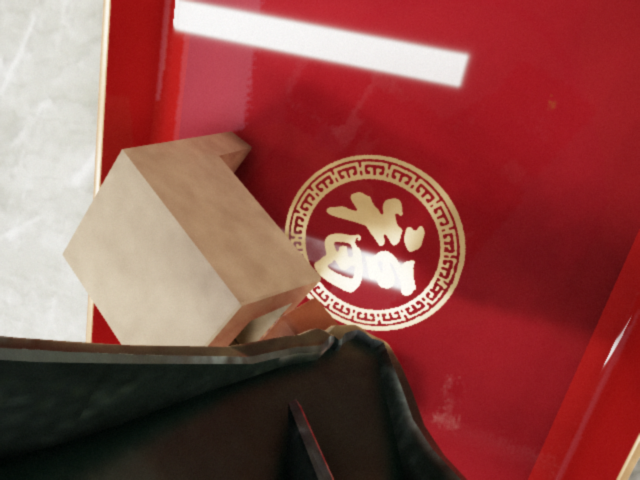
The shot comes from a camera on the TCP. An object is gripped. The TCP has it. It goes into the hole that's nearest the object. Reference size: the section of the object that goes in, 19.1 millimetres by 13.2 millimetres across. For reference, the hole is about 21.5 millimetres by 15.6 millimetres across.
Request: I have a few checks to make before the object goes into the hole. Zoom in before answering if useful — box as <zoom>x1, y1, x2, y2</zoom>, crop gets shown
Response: <zoom>190, 220, 390, 420</zoom>
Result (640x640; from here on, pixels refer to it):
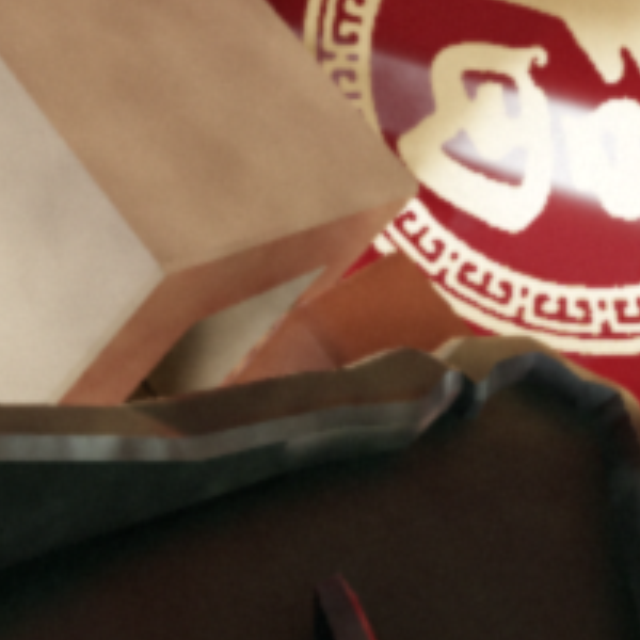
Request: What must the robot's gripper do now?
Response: Swing the object's back end 4 degrees to the far side, pivoting on its leading end. Shift the object 6.2 mm left and 8.6 mm to the far side. Then guide it straight in.
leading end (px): (275, 343)
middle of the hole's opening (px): (189, 375)
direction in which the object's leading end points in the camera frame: [-0.62, -0.70, 0.35]
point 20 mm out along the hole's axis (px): (353, 593)
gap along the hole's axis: 4.0 mm
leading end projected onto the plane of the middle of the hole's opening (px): (241, 299)
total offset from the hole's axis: 10.6 mm
